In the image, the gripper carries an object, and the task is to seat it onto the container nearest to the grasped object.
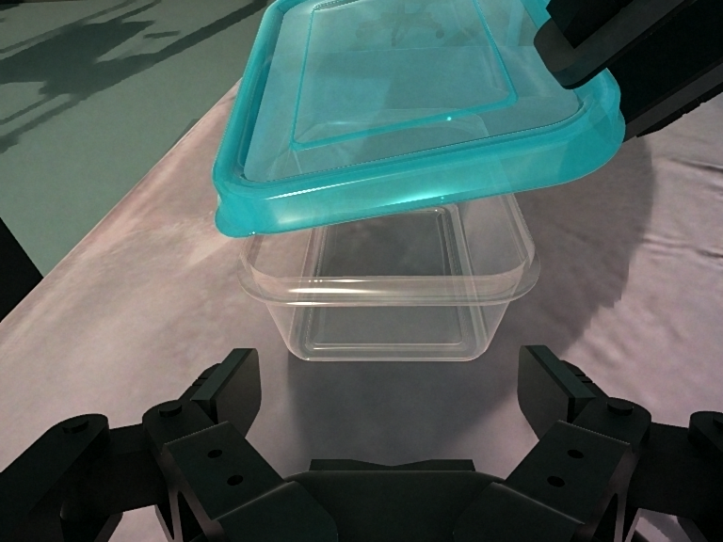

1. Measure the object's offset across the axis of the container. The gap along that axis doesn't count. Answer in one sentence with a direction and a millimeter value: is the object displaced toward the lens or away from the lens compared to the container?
It is displaced 4.3 mm toward the lens.
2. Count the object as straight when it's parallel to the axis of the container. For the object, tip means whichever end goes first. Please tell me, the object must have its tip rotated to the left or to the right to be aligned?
To the left.
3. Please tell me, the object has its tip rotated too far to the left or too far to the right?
Too far to the right.
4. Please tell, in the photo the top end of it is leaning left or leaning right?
left
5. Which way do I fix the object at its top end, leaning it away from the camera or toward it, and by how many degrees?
Away from the camera, 9.9°
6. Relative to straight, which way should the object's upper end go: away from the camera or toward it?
Its upper end should go away from the camera.
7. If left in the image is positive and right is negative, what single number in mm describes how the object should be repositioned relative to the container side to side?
+3.9 mm
